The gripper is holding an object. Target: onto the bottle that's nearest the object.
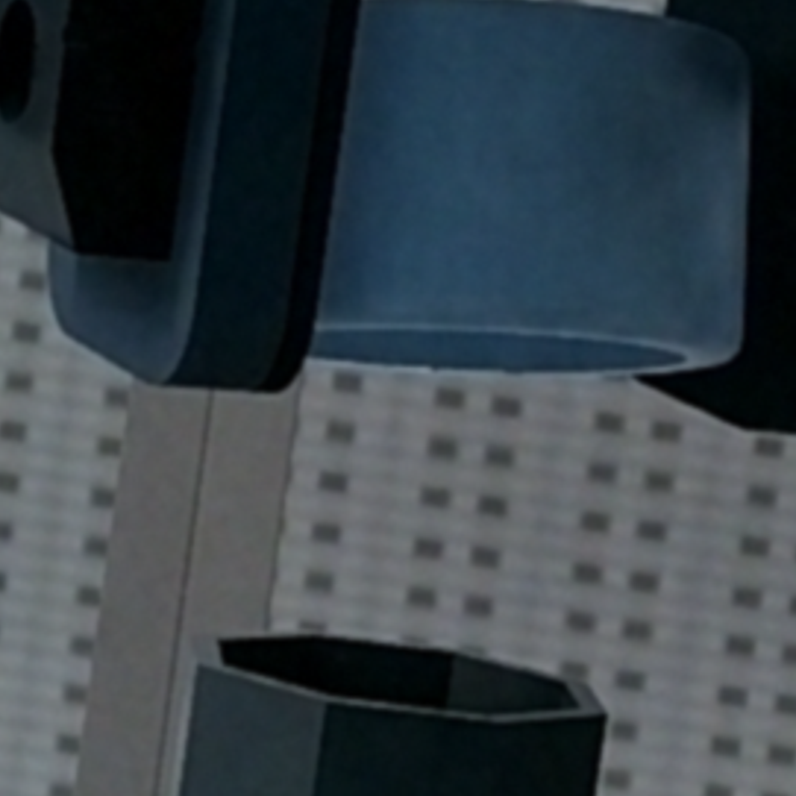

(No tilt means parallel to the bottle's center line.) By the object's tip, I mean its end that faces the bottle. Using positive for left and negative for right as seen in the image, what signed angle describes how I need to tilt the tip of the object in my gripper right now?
6°

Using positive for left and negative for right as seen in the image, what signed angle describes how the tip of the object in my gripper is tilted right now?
-6°

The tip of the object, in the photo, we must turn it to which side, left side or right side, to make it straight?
left

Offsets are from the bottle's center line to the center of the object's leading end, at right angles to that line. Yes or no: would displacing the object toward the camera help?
No

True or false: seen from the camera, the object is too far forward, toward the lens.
True

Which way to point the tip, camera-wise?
Away from the camera.

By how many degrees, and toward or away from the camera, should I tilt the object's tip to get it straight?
11 degrees, away from the camera.

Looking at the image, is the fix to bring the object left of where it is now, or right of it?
The fix is to bring it left.
